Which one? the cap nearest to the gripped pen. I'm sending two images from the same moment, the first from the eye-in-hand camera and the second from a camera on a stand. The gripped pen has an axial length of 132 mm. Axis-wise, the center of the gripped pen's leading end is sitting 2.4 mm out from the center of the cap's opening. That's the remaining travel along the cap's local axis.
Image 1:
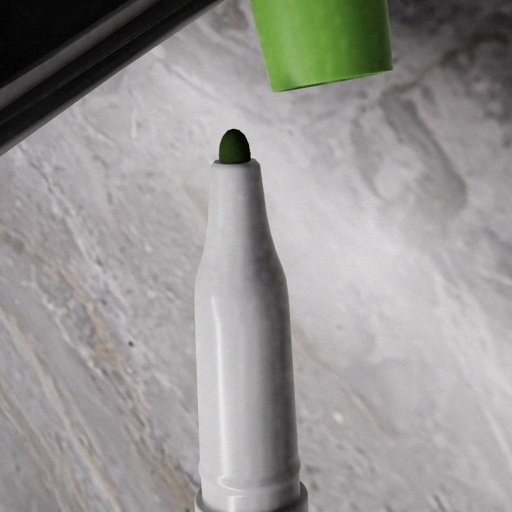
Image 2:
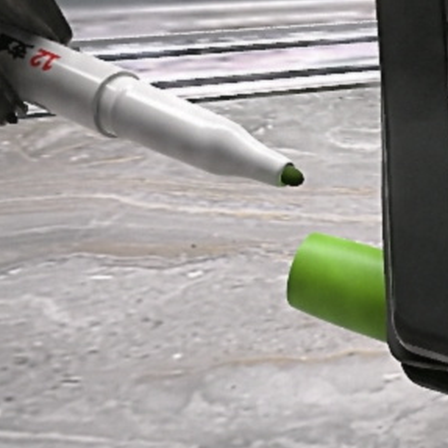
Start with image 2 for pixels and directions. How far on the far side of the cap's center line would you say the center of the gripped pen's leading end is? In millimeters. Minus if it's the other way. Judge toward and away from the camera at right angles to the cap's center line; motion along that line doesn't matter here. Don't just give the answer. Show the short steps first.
Image 2: leading end at [303, 181], cap at [304, 269]
Image 1: leading end at [233, 128], cap at [332, 81]
Let g be the gap along the axis, d the offset away from image 2's camera, and s the offset downward in image 2
s ≈ -11.4 mm
In image 2 it looks 3.9 mm out along the axis: 0.94 g - 0.34 d - 0.02 s = 3.9
In image 1 it looks -8.5 mm across the axis (right is positive): -0.42 d + 0.91 s = -8.5
Solving: g = 2.3 mm, d = -4.5 mm
Answer: -4.5
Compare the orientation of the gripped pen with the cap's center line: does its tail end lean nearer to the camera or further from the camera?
Further
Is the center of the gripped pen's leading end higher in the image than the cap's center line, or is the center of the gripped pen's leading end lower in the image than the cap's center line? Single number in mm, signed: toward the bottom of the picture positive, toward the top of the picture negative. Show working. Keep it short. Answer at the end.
Leading end at [303, 181], cap at [304, 269]
Gap along the axis ≈ 2.4 mm
Pushed straight in, it lands at [319, 186]
Its miss has a component of 83.8 px toward the top of the picture
Scale that way ≈ 7.38 px/mm
Offset = 83.8 / 7.38 = 11.4 mm
Answer: -11.4
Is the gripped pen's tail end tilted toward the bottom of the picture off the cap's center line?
No
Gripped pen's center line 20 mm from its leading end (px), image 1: [244, 361]
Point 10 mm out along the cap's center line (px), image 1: [352, 192]
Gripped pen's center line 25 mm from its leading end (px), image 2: [159, 121]
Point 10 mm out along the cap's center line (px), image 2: [239, 248]
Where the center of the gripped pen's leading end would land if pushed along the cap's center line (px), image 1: [227, 98]
